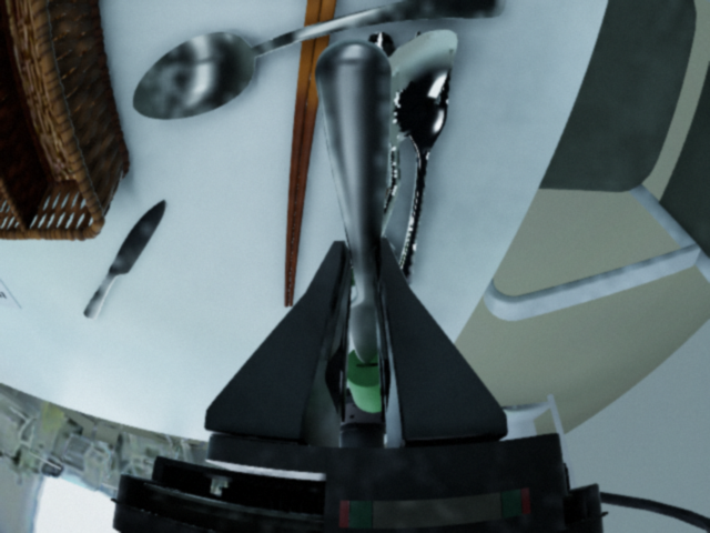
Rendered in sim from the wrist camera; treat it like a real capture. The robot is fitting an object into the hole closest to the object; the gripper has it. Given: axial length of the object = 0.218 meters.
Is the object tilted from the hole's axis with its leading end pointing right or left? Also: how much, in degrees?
Left, 2°
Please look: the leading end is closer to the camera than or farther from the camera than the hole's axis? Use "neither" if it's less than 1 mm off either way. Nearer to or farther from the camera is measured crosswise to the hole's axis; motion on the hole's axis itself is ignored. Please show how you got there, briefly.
Leading end at (367, 362), hole at (368, 365)
Gap along the axis ≈ 3.3 mm
Pushed straight in, it lands at (367, 365)
Its miss has a component of 0.1 px farther from the camera
Scale that way ≈ 1.18 px/mm
Offset = 0.1 / 1.18 = 0.1 mm
Final answer: neither
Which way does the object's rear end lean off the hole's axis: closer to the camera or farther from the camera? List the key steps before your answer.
Leading end at (367, 362)
50 mm back along its center line: (365, 339)
If it were straight, that would be at (359, 323)
The difference has a component of 15.8 px closer to the camera
At about 1.37 px/mm, that's 15.8 / 1.37 = 11.5 mm
Its rear end leans asin(11.5 / 50) = 13° that way, so its leading end points farther from the camera
Final answer: Closer
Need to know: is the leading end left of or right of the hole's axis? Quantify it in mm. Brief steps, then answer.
Leading end at (367, 362), hole at (368, 365)
Gap along the axis ≈ 3.3 mm
Pushed straight in, it lands at (367, 365)
Its miss has a component of 0.3 px left
Scale that way ≈ 1.37 px/mm
Offset = 0.3 / 1.37 = 0.2 mm
Final answer: Left, 0.2 mm
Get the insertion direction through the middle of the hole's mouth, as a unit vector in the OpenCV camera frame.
[0.13, 0.70, 0.71]
